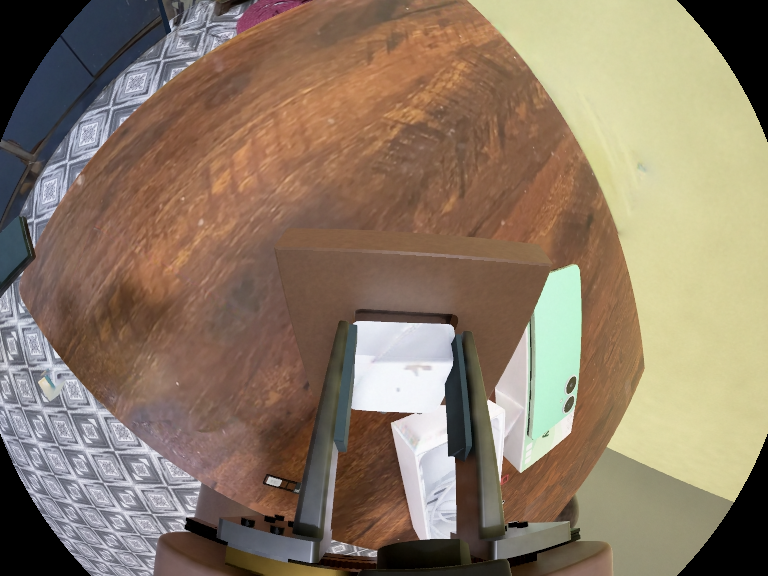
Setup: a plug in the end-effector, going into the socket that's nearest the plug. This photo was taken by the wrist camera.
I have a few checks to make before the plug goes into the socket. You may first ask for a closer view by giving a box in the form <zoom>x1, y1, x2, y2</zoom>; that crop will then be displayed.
<zoom>290, 250, 490, 450</zoom>
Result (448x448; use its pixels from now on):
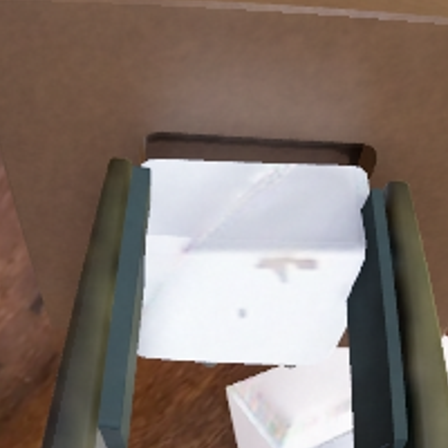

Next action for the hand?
It's lined up and straight, so slide it straight in.

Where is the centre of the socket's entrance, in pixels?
x=246, y=217

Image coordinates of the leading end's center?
x=243, y=228

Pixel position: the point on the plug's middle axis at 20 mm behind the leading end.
x=240, y=307

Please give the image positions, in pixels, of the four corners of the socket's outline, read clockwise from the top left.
x=126, y=129, x=379, y=144, x=339, y=283, x=139, y=271

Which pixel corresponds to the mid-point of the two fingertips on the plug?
x=254, y=208

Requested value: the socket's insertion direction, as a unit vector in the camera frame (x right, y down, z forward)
[0.07, -0.60, 0.80]

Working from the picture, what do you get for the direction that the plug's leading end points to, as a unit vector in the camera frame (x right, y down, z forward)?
[0.06, -0.61, 0.79]

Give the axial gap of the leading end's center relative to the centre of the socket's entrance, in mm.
2.8 mm

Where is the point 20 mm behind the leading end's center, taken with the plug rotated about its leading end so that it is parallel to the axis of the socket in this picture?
x=239, y=307

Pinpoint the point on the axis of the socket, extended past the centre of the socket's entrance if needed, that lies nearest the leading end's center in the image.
x=246, y=227

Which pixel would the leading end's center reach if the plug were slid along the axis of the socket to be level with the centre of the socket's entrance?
x=243, y=218
